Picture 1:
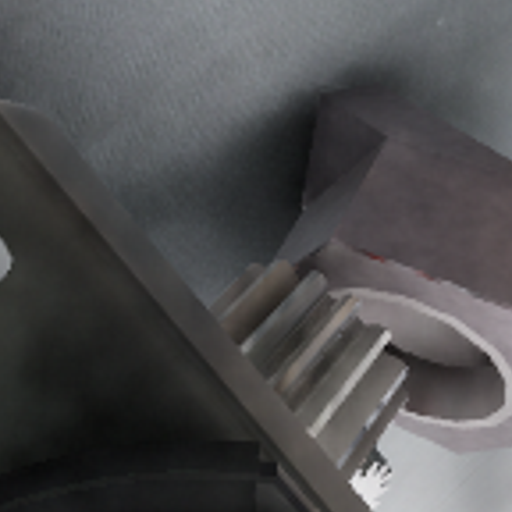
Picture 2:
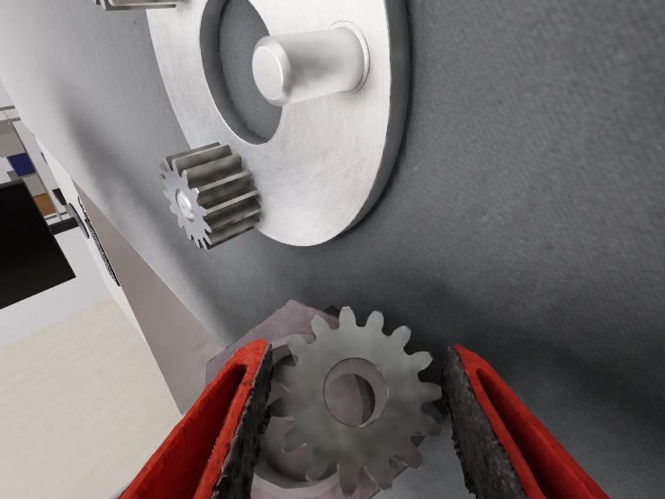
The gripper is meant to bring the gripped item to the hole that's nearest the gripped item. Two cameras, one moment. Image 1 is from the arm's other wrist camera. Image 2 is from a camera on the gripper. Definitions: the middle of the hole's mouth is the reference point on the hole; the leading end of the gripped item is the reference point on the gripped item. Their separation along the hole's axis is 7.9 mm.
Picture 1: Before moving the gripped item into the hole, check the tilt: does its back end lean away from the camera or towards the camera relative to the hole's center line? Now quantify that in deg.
Towards, 5°
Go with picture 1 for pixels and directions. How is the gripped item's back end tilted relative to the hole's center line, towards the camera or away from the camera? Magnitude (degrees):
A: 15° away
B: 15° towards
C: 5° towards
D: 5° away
C
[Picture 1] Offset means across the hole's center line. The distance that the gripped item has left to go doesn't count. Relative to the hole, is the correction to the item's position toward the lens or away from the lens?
Away from the lens
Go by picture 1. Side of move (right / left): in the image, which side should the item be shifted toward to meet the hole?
Right
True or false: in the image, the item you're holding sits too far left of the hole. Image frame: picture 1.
True
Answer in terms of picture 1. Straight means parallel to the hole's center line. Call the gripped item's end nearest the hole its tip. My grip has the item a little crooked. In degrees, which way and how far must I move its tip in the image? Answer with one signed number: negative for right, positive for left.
11°
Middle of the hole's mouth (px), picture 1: [403, 363]
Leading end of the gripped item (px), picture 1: [319, 340]
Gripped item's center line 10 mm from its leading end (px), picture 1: [291, 373]
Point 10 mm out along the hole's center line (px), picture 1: [387, 401]
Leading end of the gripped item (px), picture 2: [350, 399]
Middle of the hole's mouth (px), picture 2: [296, 409]
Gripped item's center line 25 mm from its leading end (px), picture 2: [355, 391]
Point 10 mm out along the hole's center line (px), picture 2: [286, 407]
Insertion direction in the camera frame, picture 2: [0.19, 0.43, 0.88]
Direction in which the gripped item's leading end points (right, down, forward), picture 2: [-0.01, 0.45, 0.89]
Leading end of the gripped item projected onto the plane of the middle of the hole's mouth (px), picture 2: [353, 401]
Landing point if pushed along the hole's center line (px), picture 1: [334, 311]
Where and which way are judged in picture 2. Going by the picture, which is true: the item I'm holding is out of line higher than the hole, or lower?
higher
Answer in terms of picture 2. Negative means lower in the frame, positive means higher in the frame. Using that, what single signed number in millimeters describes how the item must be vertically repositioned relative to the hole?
-2.2 mm
